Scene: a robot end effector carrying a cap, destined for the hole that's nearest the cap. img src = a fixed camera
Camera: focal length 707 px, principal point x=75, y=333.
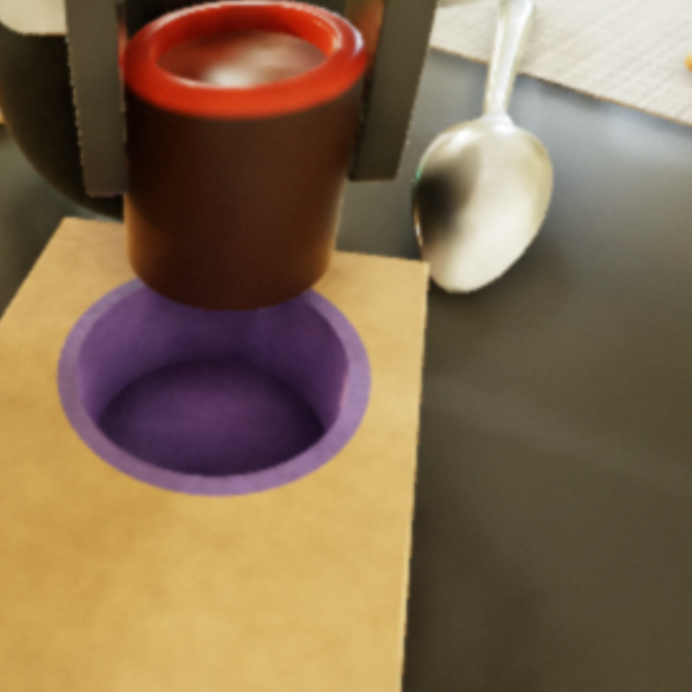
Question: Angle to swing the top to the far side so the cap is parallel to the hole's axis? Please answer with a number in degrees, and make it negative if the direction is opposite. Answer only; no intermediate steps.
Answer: 0
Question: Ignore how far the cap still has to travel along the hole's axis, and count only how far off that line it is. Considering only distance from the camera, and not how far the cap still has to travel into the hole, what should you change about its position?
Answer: Move it closer to the camera
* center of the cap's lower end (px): x=227, y=243
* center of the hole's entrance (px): x=209, y=361
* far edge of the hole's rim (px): x=212, y=273
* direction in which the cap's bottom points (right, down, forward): [0.11, 0.71, 0.70]
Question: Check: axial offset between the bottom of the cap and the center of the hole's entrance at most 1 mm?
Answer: yes
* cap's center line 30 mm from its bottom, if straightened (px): x=231, y=94
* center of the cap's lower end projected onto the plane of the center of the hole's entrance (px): x=226, y=244
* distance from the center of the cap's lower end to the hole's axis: 30.5 mm
